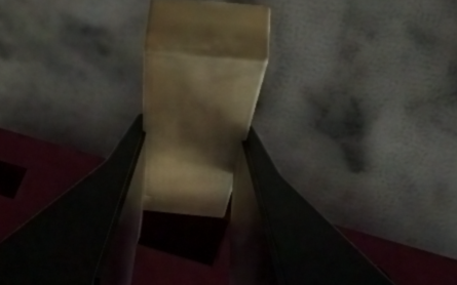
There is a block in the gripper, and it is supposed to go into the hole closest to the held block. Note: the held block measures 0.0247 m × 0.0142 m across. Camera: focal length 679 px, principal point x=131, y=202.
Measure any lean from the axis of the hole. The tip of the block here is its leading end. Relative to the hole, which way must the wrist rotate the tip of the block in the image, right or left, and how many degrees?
Left, 3 degrees

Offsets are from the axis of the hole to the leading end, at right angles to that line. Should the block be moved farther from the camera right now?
No

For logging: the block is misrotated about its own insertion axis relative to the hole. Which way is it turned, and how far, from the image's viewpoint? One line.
counterclockwise 11 degrees

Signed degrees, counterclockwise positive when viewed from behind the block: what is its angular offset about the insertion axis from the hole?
+11

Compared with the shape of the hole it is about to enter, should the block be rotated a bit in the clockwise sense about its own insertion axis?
Yes

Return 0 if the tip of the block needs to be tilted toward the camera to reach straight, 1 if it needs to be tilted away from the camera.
0
